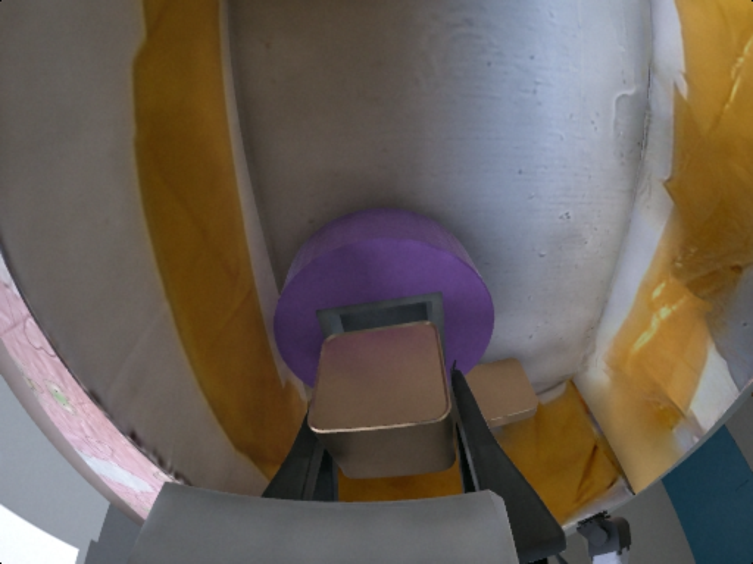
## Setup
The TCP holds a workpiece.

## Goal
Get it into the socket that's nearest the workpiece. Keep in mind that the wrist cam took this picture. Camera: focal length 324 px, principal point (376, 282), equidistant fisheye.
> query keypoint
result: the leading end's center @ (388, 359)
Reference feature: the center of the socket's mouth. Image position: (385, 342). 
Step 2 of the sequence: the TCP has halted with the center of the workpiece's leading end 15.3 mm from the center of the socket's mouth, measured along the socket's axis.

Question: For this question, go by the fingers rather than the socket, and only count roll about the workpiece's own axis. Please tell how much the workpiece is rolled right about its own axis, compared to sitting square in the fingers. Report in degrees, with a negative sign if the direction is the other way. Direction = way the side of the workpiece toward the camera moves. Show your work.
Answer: Across its leading end, its midline runs from (341, 365) to (436, 352)
Square in the fingers, that would run from (340, 362) to (436, 354)
So it's rolled about 4° left
Answer: -4

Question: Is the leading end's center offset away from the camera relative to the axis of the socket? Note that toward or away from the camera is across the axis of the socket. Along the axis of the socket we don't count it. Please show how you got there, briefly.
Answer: Leading end at (388, 359), socket at (385, 342)
Gap along the axis ≈ 15.3 mm
Pushed straight in, it lands at (385, 335)
Its miss has a component of 6.2 px toward the camera
Scale that way ≈ 1.53 px/mm
Offset = 6.2 / 1.53 = 4.1 mm
Answer: No

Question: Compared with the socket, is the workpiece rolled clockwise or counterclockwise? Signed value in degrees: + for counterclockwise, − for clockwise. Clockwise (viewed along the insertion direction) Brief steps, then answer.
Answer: Across its leading end, its midline runs from (341, 365) to (436, 352)
Matched to the socket, that would run from (341, 363) to (436, 354)
So it's rolled about 3° counterclockwise
Answer: 3

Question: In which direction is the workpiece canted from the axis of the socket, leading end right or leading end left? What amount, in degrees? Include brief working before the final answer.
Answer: Leading end at (388, 359)
30 mm back along its center line: (388, 417)
If it were straight, that would be at (393, 416)
The difference has a component of 5.2 px left
At about 2.7 px/mm, that's 5.2 / 2.7 = 1.9 mm
Its back end leans asin(1.9 / 30) = 4° that way, so its leading end points right
Answer: Right, 4°
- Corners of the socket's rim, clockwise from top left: (326, 316), (432, 300), (436, 363), (346, 375)
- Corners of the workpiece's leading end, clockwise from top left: (328, 333), (431, 317), (439, 380), (353, 391)
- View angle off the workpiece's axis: 48°
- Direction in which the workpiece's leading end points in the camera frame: [0.02, -0.56, 0.83]
